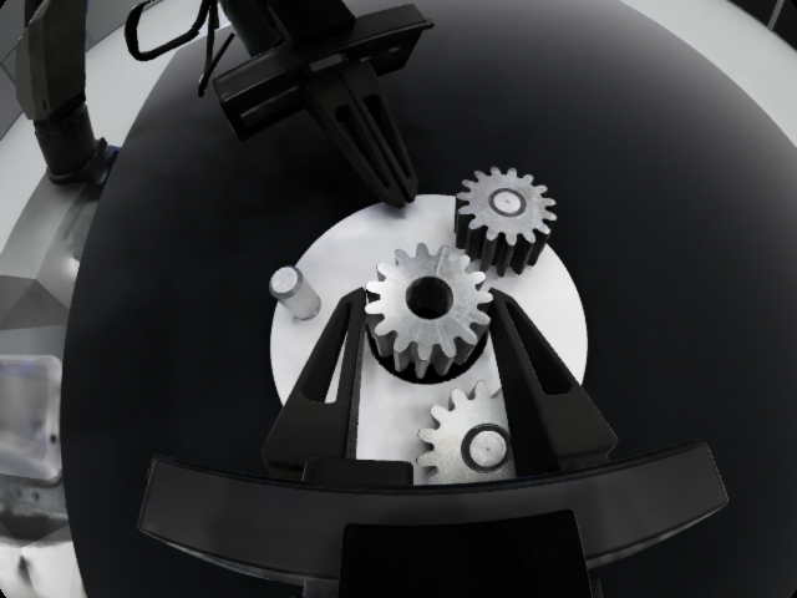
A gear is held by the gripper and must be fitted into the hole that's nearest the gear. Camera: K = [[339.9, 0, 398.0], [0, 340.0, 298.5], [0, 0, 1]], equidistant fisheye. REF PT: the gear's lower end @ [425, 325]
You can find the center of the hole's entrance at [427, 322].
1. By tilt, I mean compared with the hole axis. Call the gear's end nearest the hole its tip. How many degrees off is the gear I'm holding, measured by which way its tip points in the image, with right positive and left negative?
-4.9°

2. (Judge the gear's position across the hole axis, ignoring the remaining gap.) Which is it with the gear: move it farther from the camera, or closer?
Move it farther from the camera, 2.3 mm.

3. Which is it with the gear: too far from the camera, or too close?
Too close to the camera, 2.3 mm.
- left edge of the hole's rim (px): [365, 327]
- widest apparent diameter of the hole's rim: 122 px
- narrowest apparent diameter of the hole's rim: 114 px
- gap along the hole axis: 3.7 mm
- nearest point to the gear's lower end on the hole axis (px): [426, 319]
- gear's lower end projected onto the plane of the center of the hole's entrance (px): [425, 328]
